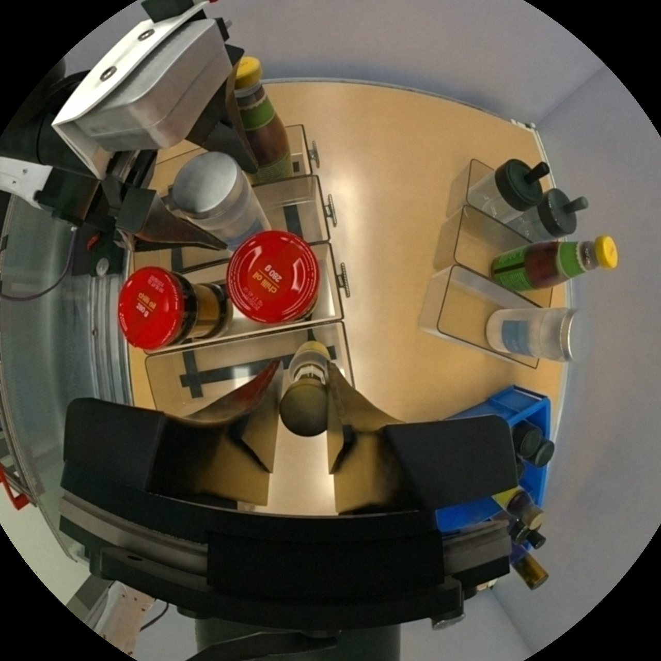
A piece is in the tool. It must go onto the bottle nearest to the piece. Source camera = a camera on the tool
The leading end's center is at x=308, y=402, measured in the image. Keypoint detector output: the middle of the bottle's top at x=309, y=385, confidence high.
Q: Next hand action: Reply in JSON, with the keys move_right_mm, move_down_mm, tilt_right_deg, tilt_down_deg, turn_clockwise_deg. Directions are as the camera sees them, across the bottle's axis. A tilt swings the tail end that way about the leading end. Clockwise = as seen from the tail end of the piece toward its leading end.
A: {"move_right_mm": 0.0, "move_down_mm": -1.7, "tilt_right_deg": 0, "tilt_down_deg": 4, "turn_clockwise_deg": 0}

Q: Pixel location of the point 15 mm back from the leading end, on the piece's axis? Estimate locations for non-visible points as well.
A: x=307, y=409

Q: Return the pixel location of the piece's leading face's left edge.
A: x=283, y=402

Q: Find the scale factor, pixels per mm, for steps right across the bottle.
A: 1.5

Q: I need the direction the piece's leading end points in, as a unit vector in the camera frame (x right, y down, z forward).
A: [-0.05, 0.03, 1.00]

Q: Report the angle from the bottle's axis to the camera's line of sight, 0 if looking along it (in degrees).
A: 14 deg

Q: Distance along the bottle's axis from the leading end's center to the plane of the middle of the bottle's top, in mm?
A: Unclear when looking along the axis: roughly 24 to 42 mm. A look from the side would settle it.

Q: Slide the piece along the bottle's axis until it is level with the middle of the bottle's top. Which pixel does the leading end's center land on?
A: x=309, y=388

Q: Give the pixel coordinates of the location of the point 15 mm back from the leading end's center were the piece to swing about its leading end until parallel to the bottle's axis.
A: x=307, y=411
